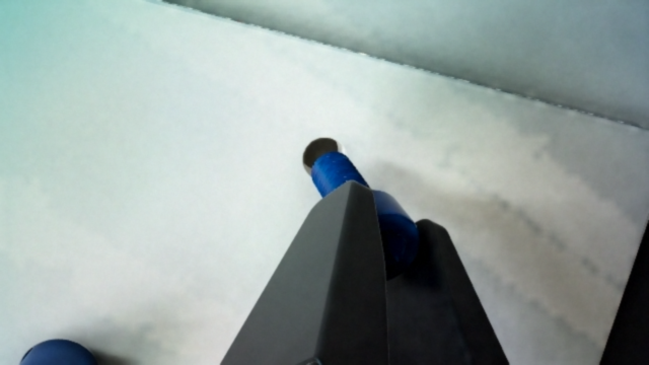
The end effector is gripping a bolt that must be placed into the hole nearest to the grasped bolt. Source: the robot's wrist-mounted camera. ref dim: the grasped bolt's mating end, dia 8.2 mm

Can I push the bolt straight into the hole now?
Not yet. Swing the bolt's back end 10° left and 16° up in the image, pivoting on its leading end. Then guide it straight in.
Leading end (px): [330, 169]
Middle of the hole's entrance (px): [324, 159]
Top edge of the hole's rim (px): [324, 137]
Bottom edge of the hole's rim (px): [324, 180]
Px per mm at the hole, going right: 4.8
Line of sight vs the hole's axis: 10°
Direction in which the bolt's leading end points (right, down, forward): [-0.27, -0.44, 0.86]
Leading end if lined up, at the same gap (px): [330, 167]
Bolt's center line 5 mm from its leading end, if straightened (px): [333, 174]
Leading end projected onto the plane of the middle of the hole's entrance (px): [324, 161]
